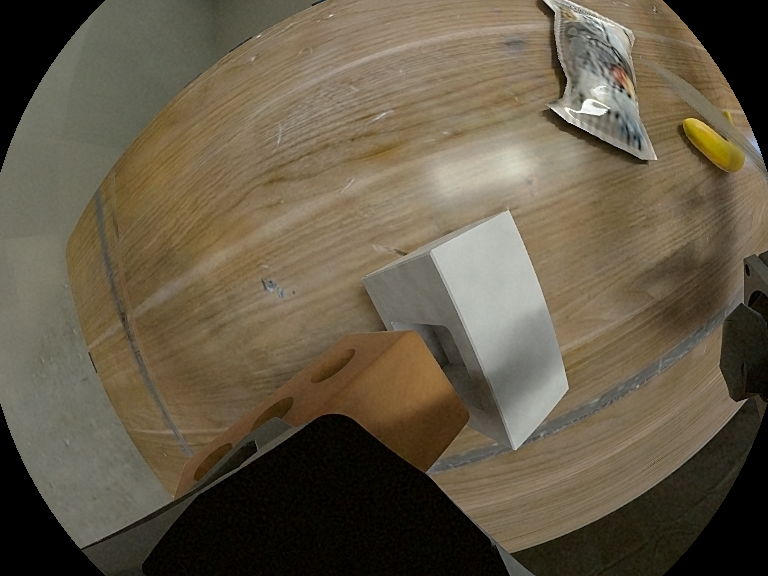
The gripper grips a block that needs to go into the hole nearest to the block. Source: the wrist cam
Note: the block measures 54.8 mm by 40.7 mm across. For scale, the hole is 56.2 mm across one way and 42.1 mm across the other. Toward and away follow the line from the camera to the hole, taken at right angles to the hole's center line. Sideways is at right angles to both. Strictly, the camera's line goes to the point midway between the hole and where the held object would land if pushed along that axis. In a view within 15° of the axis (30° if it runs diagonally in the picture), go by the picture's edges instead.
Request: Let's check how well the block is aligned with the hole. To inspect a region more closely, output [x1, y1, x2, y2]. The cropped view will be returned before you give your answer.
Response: [290, 200, 600, 510]
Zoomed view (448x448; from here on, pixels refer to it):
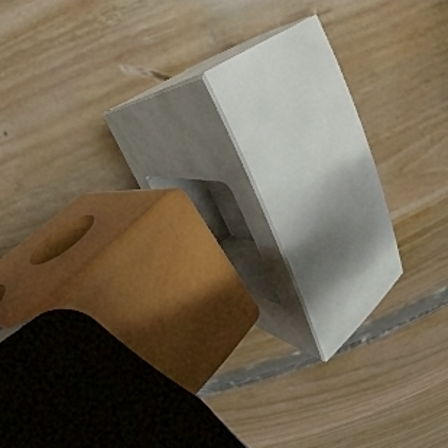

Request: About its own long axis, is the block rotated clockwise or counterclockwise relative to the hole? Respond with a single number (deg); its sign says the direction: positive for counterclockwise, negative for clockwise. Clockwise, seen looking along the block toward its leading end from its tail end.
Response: 0

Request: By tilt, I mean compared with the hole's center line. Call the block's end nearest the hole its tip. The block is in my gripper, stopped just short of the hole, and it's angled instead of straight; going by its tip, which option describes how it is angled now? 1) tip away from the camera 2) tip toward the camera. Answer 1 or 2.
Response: 1

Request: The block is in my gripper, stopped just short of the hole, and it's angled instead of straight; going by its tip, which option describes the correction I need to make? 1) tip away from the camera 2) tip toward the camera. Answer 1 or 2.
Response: 2

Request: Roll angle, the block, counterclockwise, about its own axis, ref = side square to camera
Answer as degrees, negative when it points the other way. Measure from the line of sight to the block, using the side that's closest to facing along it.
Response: -27

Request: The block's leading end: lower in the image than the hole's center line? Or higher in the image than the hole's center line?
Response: higher

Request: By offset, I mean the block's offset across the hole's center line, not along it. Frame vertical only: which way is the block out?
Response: Toward the top

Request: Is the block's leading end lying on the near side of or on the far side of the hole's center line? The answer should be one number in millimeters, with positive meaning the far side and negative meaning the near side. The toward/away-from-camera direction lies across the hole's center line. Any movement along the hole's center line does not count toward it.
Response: -14.0

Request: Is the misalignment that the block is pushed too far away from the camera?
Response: No

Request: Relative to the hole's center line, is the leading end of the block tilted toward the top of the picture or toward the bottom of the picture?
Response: up
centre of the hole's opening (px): (205, 233)
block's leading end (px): (164, 244)
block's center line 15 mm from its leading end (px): (127, 280)
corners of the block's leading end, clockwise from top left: (87, 190), (185, 183), (264, 308), (152, 279)
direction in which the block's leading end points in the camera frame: [0.68, -0.53, 0.50]
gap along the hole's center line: 16.8 mm
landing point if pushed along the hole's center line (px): (210, 212)
